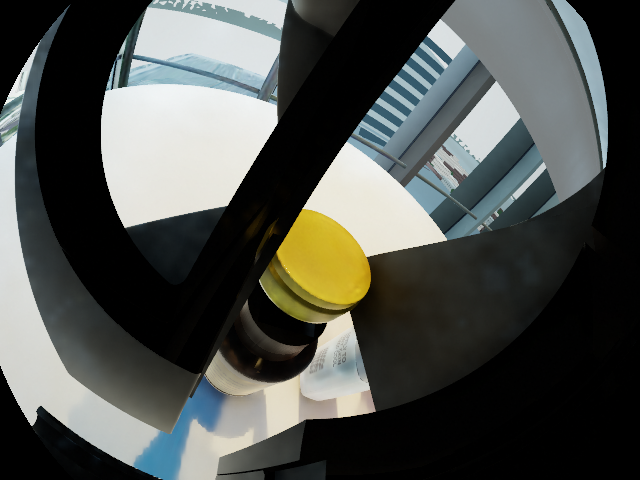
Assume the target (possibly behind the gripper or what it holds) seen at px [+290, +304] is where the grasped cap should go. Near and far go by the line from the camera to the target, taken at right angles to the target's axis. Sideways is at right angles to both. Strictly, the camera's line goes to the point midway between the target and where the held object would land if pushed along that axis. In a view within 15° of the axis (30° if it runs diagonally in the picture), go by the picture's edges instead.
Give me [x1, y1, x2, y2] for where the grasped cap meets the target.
[190, 190, 410, 410]
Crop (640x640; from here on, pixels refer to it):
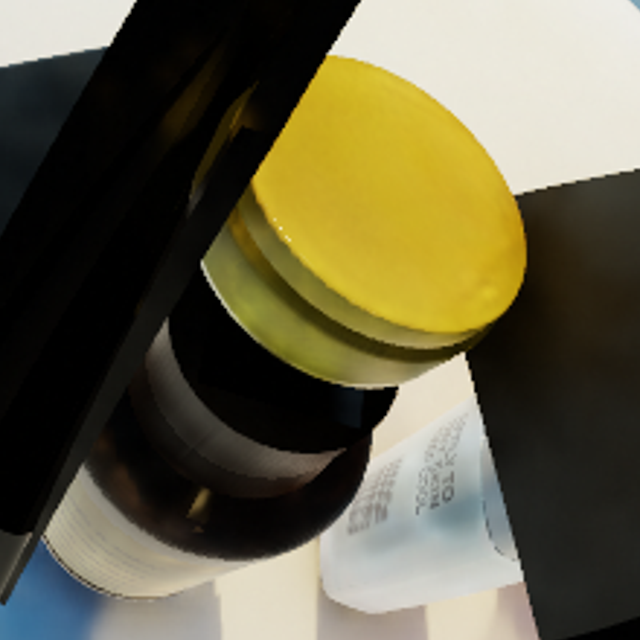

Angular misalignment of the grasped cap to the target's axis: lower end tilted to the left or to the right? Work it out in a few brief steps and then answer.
Lower end at (339, 240)
10 mm back along its center line: (380, 196)
If it were straight, that would be at (376, 194)
The difference has a component of 4.2 px to the right
At about 8.46 px/mm, that's 4.2 / 8.46 = 0.5 mm
Its upper end leans asin(0.5 / 10) = 3° that way, so its lower end points to the left
Answer: Left

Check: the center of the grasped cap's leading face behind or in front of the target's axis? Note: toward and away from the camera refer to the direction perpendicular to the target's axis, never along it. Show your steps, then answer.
Lower end at (339, 240), target at (291, 332)
Gap along the axis ≈ 7.3 mm
Pushed straight on, it lands at (315, 269)
Its miss has a component of 63.2 px away from the viewer
Scale that way ≈ 5.97 px/mm
Offset = 63.2 / 5.97 = 10.6 mm
Answer: Behind

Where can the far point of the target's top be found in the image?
(351, 261)

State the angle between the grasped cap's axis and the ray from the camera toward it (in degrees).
45 deg

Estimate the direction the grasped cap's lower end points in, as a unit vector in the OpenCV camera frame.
[-0.53, 0.60, 0.60]
